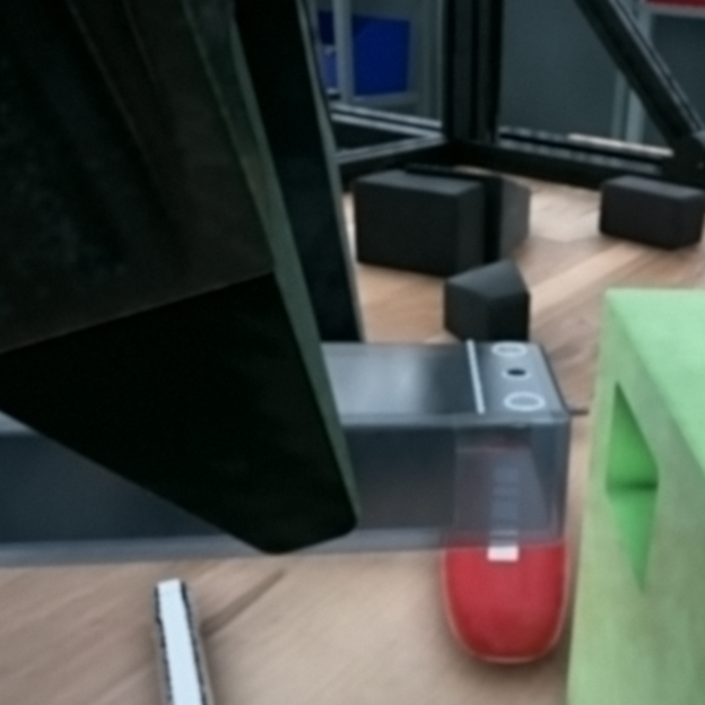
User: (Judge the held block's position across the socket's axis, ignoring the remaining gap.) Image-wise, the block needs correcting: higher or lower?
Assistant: Lower
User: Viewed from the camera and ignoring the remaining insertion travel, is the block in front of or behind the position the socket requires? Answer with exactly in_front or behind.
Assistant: in_front
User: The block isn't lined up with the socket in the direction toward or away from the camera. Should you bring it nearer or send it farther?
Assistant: Farther
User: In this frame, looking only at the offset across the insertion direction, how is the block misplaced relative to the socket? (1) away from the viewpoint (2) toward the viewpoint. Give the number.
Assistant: 2
